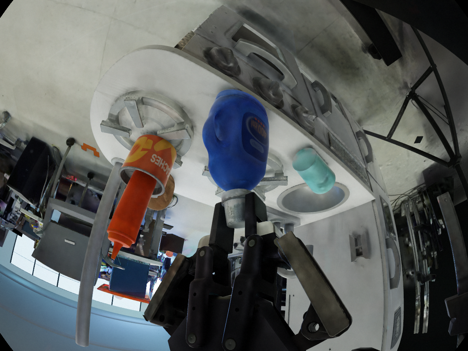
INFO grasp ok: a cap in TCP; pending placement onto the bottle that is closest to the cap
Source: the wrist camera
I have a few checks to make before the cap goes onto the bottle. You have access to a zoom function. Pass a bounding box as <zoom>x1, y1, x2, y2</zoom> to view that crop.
<zoom>190, 140, 290, 240</zoom>
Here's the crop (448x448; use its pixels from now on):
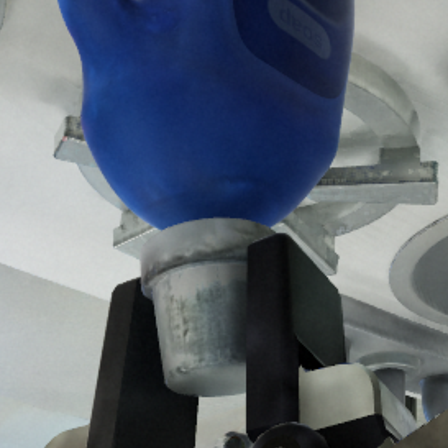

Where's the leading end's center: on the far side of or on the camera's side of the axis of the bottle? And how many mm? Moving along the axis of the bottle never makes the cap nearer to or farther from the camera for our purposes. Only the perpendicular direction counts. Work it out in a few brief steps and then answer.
Leading end at (211, 250), bottle at (189, 223)
Gap along the axis ≈ 7.0 mm
Pushed straight on, it lands at (214, 215)
Its miss has a component of 9.7 px towards the camera
Scale that way ≈ 2.59 px/mm
Offset = 9.7 / 2.59 = 3.7 mm
So: Camera's side, 3.7 mm

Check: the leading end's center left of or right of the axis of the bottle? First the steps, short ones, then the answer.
Leading end at (211, 250), bottle at (189, 223)
Gap along the axis ≈ 7.0 mm
Pushed straight on, it lands at (214, 215)
Its miss has a component of 24.3 px right
Scale that way ≈ 5.47 px/mm
Offset = 24.3 / 5.47 = 4.4 mm
So: Right

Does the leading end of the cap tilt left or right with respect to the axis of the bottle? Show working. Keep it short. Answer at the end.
Leading end at (211, 250)
20 mm back along its center line: (220, 357)
If it were straight, that would be at (202, 356)
The difference has a component of 18.2 px right
At about 5.98 px/mm, that's 18.2 / 5.98 = 3.0 mm
Its tail end leans asin(3.0 / 20) = 9° that way, so its leading end points left
So: Left

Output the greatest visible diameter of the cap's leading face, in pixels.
143 px

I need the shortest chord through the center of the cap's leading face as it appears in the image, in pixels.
63 px

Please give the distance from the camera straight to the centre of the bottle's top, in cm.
16.1 cm

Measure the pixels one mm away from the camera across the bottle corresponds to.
2.5

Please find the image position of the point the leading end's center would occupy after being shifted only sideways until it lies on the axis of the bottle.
(185, 257)
